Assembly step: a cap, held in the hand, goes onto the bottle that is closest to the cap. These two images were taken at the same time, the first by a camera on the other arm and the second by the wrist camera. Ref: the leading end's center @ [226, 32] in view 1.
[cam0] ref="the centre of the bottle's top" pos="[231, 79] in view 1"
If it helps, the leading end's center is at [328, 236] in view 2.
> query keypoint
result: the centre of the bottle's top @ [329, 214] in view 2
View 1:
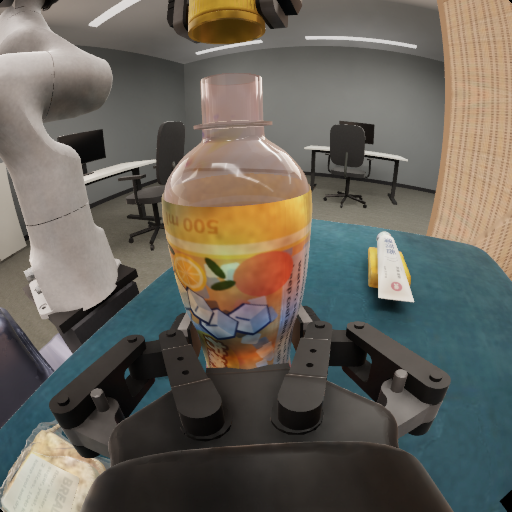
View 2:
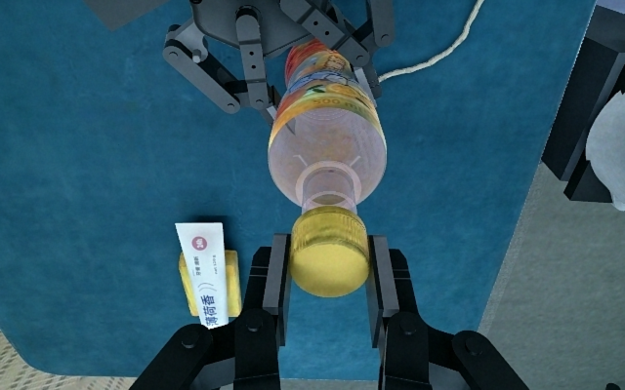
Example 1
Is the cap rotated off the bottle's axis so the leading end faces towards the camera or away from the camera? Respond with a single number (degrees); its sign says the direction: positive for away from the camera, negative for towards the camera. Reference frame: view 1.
0.4
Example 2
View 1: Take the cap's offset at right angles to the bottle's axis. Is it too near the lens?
Yes
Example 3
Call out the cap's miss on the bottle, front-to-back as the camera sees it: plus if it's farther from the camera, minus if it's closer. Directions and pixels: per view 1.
-4.1 mm
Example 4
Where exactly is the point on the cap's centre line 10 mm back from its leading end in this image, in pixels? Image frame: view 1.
[226, 13]
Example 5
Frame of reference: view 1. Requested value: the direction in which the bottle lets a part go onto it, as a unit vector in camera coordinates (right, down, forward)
[0.02, 0.88, 0.48]
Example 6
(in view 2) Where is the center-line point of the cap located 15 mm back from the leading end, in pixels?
[329, 261]
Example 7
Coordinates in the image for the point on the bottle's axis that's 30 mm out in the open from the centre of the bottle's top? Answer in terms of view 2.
[330, 259]
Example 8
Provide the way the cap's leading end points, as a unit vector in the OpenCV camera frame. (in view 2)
[0.02, -0.55, 0.83]
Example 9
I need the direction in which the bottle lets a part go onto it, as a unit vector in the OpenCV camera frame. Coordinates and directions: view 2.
[0.02, -0.56, 0.83]
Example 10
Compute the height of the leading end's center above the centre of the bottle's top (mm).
20.9
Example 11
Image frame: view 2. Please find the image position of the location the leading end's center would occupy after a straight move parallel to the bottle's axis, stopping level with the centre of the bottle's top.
[328, 206]
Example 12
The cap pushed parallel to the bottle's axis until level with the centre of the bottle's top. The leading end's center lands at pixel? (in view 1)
[227, 77]
